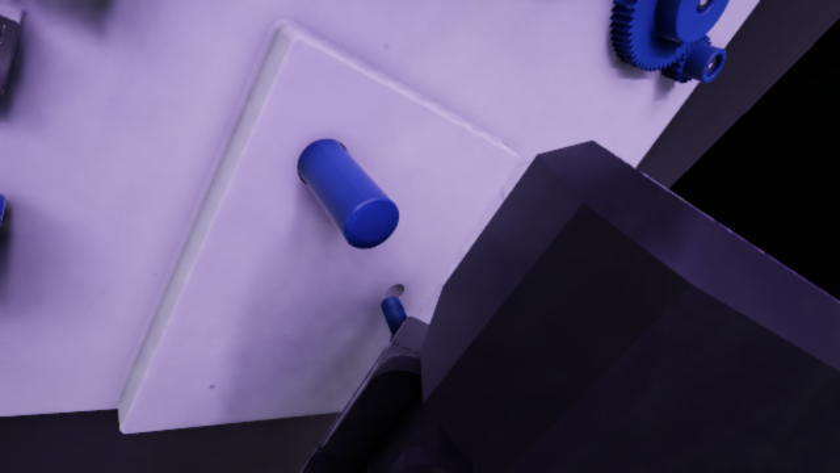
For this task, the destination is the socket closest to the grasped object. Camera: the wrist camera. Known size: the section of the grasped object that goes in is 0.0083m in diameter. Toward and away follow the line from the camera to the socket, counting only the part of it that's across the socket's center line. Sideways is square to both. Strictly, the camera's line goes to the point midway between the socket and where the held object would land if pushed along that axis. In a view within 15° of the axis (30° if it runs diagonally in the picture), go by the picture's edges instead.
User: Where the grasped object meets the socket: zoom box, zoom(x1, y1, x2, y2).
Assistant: zoom(290, 230, 430, 370)
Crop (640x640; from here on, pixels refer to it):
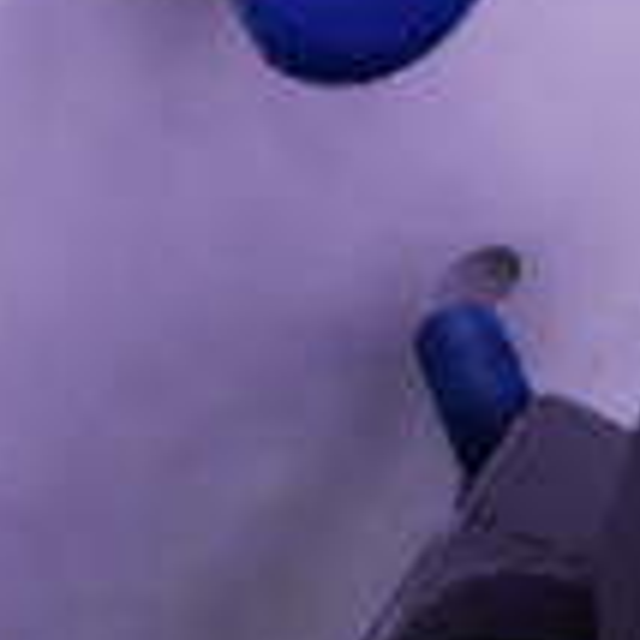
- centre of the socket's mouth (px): (479, 285)
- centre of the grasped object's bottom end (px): (457, 334)
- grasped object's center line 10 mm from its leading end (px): (491, 411)
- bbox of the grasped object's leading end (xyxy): [413, 299, 501, 368]
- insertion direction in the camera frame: [-0.51, -0.55, 0.66]
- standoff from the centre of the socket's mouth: 7.0 mm
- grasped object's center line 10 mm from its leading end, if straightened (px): (511, 409)
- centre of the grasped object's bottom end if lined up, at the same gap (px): (515, 333)
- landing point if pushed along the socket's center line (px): (422, 285)
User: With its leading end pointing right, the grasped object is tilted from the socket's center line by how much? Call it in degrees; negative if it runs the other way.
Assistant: 8.3
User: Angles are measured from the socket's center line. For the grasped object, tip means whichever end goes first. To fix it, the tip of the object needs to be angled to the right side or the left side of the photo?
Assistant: It needs to be angled to the left side.
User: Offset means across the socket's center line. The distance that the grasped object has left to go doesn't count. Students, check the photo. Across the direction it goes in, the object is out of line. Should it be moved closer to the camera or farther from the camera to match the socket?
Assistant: Farther
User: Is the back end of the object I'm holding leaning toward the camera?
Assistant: Yes.
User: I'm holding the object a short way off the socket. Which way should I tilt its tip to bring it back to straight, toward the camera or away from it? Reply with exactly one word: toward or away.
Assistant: toward
